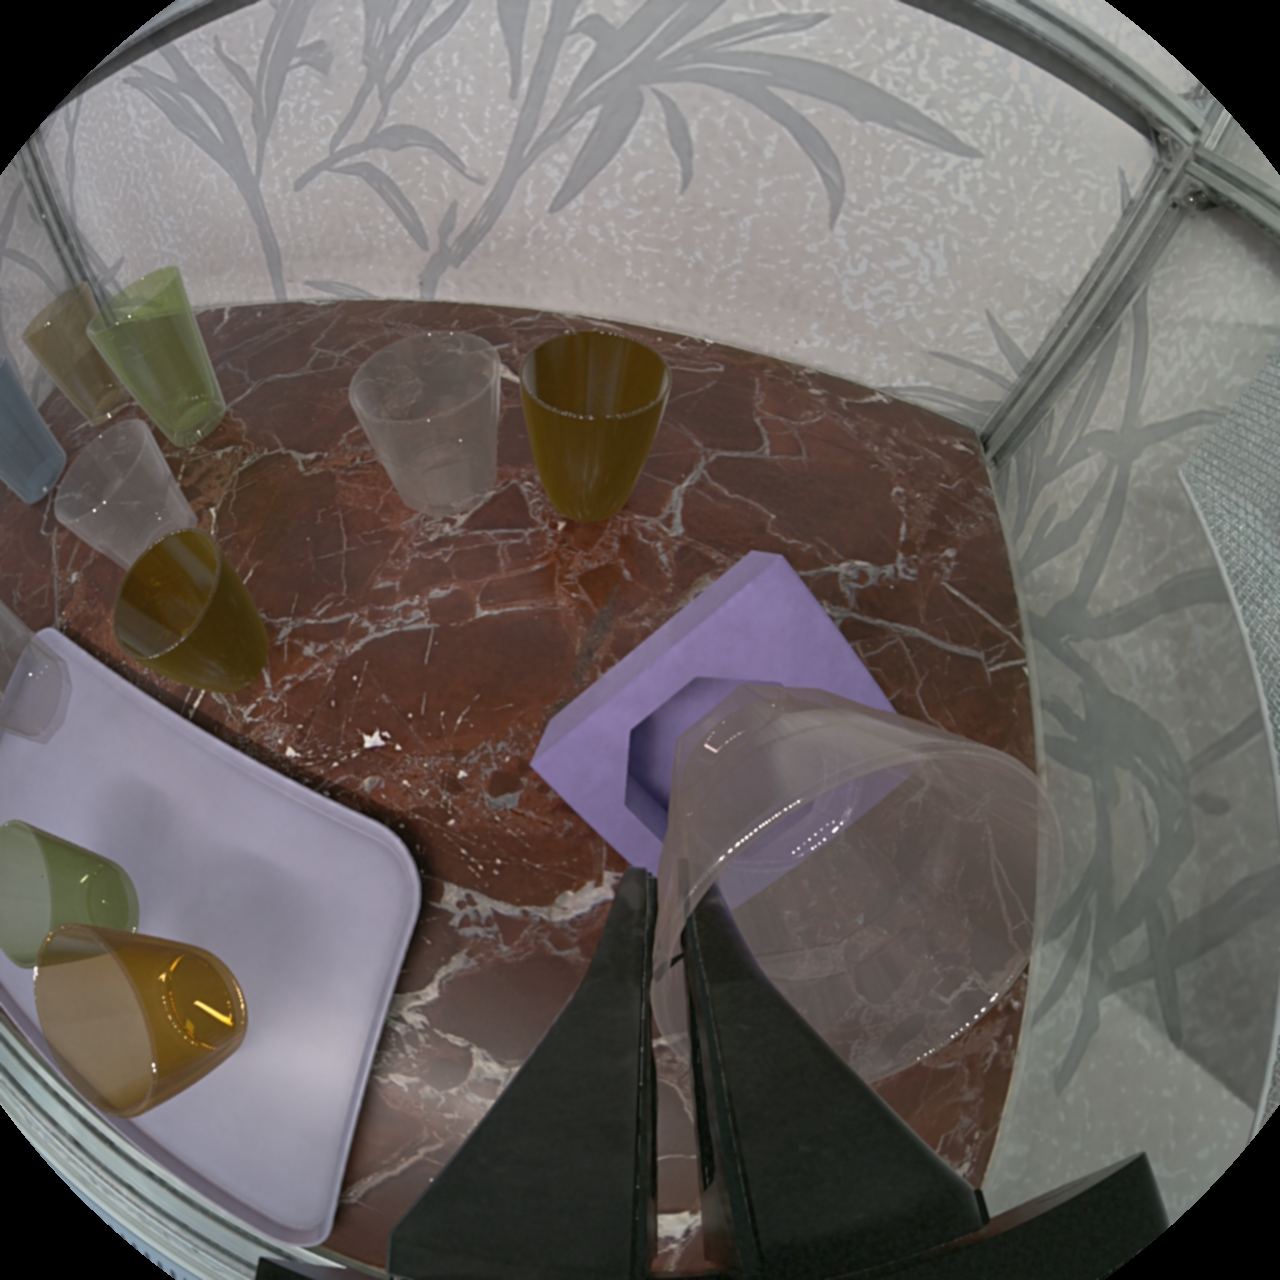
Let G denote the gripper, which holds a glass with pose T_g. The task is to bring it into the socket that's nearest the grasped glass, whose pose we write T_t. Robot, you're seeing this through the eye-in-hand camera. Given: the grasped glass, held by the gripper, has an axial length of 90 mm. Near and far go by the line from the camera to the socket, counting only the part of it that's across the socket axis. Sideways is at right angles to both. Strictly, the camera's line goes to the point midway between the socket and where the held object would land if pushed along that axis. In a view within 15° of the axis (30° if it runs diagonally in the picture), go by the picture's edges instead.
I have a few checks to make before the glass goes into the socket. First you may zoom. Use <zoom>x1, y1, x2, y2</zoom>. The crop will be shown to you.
<zoom>430, 540, 990, 1100</zoom>
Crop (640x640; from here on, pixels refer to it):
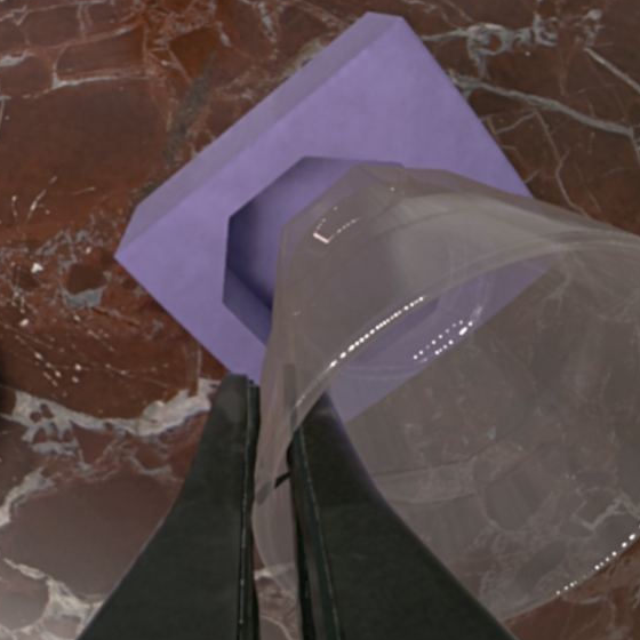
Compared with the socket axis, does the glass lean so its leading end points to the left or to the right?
left
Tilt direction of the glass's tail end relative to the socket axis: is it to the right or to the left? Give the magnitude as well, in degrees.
right, 3°
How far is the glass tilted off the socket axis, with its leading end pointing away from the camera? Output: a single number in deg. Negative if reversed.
2
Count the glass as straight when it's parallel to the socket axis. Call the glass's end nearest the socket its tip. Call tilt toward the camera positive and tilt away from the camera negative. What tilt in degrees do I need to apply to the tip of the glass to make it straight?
+2°
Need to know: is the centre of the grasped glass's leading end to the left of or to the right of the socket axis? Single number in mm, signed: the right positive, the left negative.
12.0
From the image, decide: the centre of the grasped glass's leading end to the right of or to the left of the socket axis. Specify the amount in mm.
right, 12.0 mm
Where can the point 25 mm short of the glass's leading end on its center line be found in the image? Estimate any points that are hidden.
[410, 310]
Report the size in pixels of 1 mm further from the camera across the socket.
2.9
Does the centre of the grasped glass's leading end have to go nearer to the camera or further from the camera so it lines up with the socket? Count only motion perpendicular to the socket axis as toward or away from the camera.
further
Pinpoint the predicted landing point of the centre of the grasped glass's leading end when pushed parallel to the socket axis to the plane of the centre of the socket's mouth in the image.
[371, 246]
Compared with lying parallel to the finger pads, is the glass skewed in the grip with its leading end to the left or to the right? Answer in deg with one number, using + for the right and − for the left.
-2
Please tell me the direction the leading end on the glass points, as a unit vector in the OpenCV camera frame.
[-0.04, -0.14, 0.99]
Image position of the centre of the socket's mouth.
[338, 268]
